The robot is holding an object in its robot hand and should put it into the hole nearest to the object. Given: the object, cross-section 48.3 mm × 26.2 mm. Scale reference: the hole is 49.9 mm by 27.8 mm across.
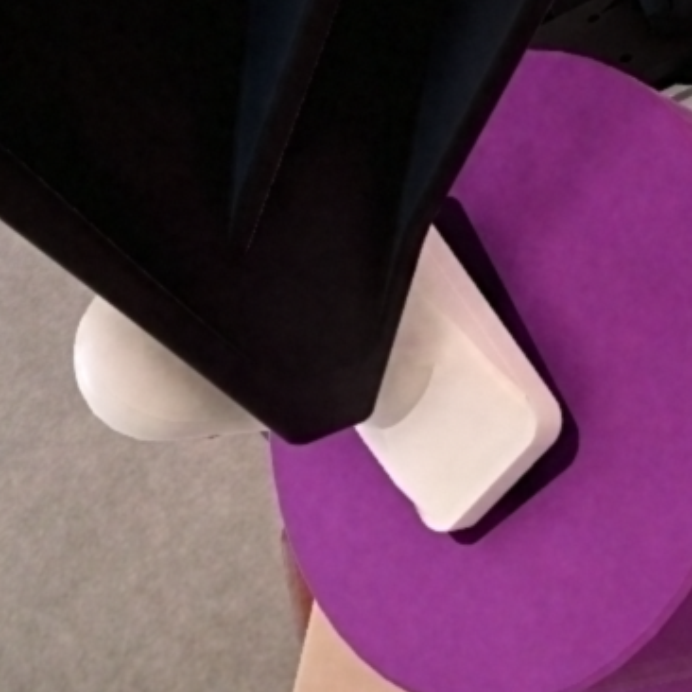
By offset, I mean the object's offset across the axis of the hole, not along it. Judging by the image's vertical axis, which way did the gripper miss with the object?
Up
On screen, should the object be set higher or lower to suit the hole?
lower
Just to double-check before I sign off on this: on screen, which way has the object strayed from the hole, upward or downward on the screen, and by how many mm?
Upward, 1.1 mm
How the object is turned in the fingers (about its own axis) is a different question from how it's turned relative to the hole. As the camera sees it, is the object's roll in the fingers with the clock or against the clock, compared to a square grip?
with the clock
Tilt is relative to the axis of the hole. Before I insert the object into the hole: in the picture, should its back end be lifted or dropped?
Lifted
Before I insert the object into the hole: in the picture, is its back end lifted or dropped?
Dropped
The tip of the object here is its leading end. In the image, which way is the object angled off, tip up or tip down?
Tip up
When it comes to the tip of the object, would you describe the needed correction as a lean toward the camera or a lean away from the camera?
Toward
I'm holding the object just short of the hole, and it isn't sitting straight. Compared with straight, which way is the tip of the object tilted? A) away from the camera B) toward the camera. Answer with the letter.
A
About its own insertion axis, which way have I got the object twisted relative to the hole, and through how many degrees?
Counterclockwise, through 4 degrees.
